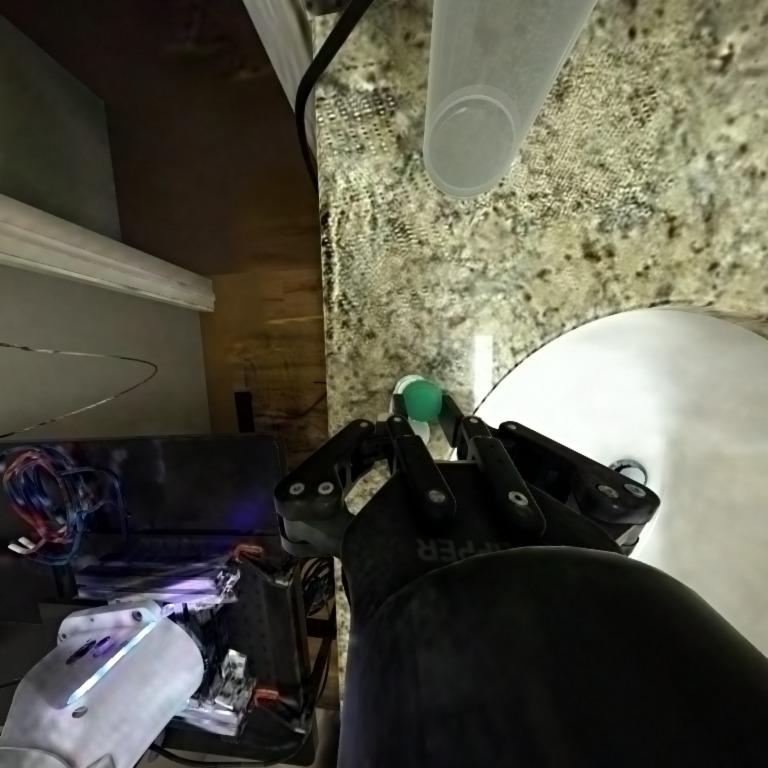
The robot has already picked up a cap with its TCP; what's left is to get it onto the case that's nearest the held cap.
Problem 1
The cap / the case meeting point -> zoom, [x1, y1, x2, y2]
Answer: [360, 350, 460, 450]
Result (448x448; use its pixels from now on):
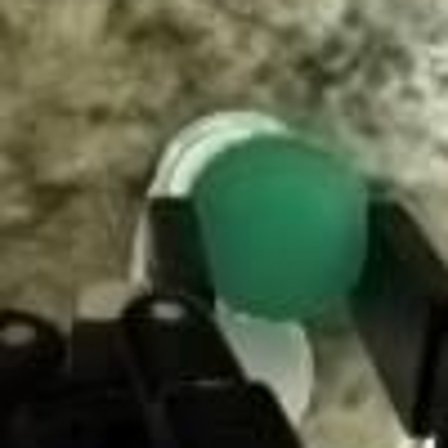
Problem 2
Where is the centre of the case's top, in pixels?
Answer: [237, 198]
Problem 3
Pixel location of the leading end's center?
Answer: [272, 223]
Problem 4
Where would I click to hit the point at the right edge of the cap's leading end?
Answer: [367, 223]
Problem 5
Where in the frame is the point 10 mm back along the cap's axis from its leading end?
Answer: [279, 240]
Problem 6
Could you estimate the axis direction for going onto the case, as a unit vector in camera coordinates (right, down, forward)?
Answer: [0.11, -0.10, 0.99]
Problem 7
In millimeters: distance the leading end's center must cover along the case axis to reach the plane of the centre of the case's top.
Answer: Hard to tell from nearly end-on: roughly 0 to 12 mm. A side view would settle it.
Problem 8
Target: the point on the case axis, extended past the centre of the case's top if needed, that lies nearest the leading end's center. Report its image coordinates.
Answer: [238, 203]
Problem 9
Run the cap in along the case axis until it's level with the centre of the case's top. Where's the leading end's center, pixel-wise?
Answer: [270, 217]
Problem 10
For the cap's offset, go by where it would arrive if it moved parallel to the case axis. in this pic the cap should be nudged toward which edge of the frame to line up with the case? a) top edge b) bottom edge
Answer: a
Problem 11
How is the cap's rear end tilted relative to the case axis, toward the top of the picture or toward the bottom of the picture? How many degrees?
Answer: 6° down
